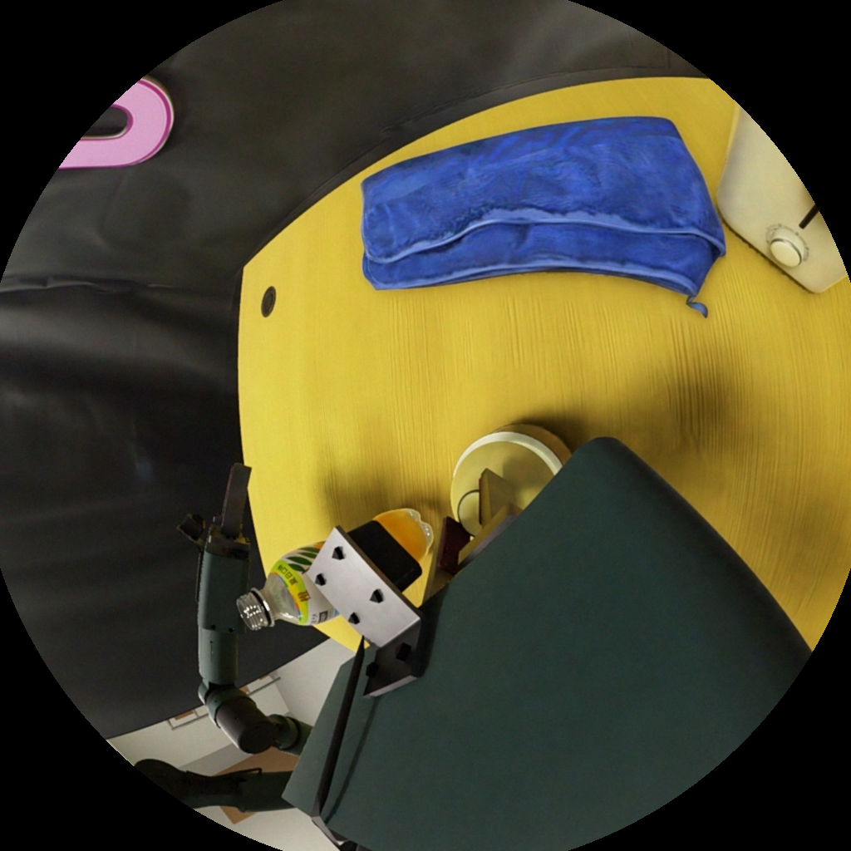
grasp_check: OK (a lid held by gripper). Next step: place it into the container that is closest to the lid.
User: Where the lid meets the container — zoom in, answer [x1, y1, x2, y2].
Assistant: [340, 340, 620, 620]
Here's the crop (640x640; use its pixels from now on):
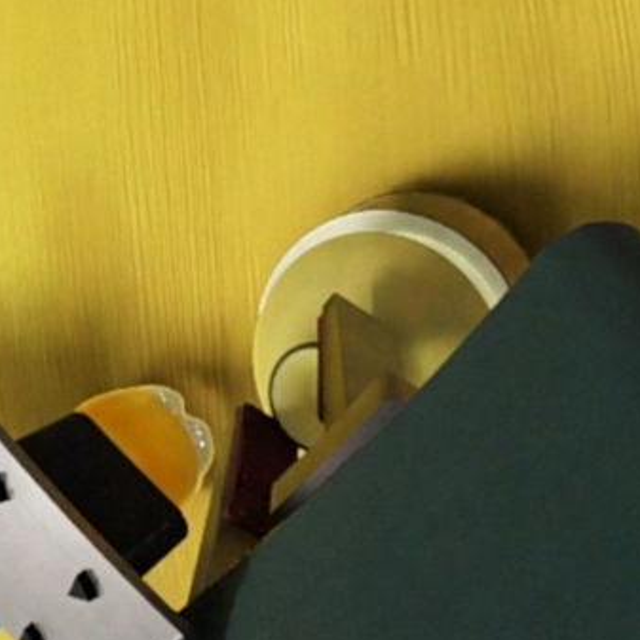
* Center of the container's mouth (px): (383,355)
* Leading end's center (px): (372,369)
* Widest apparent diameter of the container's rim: 274 px
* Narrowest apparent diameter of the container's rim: 252 px
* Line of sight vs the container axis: 25 degrees
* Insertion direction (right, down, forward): [0.56, -0.08, 0.83]
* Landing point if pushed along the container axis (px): (402,343)
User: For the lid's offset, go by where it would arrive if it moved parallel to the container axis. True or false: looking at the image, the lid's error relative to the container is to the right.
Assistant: True
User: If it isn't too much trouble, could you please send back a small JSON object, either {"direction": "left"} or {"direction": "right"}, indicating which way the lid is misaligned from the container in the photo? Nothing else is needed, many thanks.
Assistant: {"direction": "right"}
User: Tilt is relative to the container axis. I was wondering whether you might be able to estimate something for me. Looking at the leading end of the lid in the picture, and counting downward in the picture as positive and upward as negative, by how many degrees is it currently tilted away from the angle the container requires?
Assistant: +3°
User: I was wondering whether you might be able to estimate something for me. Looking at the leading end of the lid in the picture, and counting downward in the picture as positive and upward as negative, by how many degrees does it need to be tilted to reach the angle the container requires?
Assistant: -3°
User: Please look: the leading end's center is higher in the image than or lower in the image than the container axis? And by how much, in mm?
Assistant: 5 mm higher
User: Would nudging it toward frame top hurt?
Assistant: Yes
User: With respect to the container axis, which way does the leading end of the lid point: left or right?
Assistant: Right
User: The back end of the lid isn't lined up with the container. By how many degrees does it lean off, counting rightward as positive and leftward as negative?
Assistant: -4°
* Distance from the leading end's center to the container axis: 8 mm
